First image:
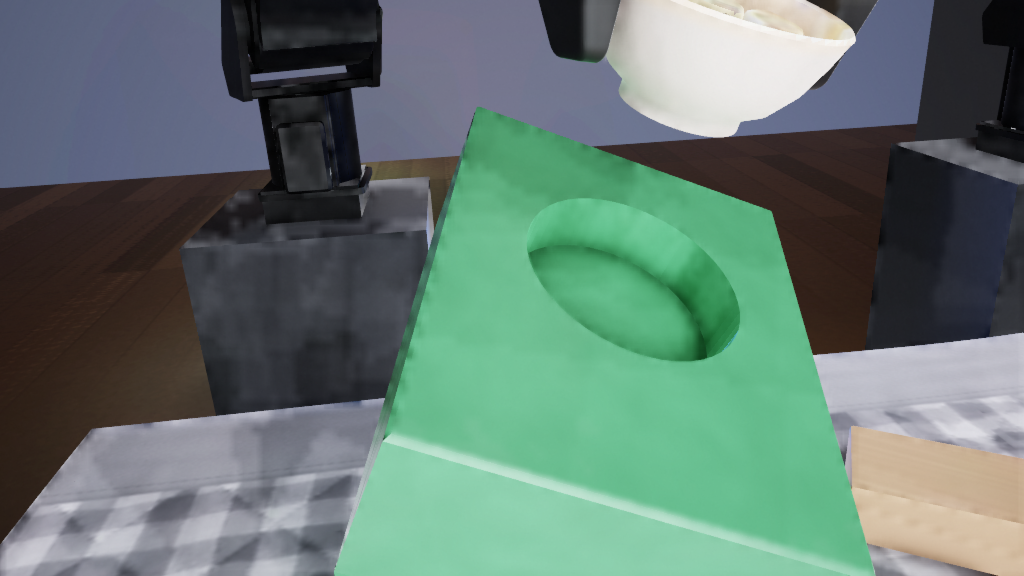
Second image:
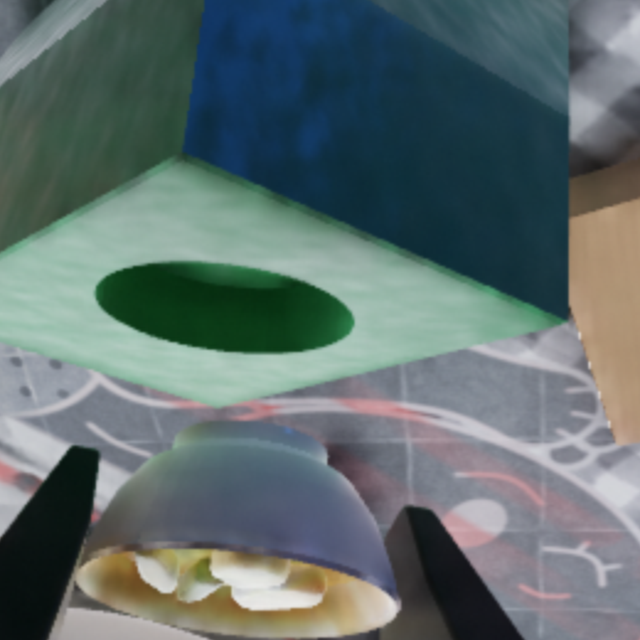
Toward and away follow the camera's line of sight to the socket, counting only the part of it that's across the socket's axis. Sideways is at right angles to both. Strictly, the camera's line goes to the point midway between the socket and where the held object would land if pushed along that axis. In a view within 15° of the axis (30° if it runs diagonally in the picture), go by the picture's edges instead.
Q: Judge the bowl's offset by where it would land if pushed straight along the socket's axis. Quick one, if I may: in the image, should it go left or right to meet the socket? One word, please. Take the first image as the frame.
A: right
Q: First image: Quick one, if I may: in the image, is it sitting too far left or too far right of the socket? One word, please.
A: left
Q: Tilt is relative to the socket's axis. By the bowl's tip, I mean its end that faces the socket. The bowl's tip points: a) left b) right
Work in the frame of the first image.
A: b
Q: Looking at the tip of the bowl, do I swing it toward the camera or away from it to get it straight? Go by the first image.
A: Away
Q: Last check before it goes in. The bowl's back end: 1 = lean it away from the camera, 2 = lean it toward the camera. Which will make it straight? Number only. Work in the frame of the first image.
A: 2
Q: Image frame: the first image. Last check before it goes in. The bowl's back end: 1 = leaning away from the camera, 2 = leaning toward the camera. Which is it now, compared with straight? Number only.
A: 1
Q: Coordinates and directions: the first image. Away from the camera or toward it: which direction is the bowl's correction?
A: Toward the camera.
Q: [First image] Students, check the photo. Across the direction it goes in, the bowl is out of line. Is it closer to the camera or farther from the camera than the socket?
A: Farther
